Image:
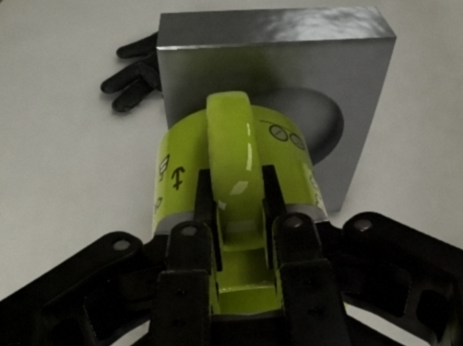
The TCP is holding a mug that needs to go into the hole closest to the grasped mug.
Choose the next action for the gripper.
Shift the mug 27 mm to the right and 11 mm away from the viewer. Then slide it straight in.
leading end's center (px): [232, 157]
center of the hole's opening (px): [276, 138]
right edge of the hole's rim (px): [344, 126]
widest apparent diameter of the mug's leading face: 148 px
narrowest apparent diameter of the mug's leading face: 96 px
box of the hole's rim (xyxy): [207, 86, 343, 178]
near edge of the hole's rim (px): [272, 87]
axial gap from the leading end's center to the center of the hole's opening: 19 mm
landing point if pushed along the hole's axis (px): [229, 133]
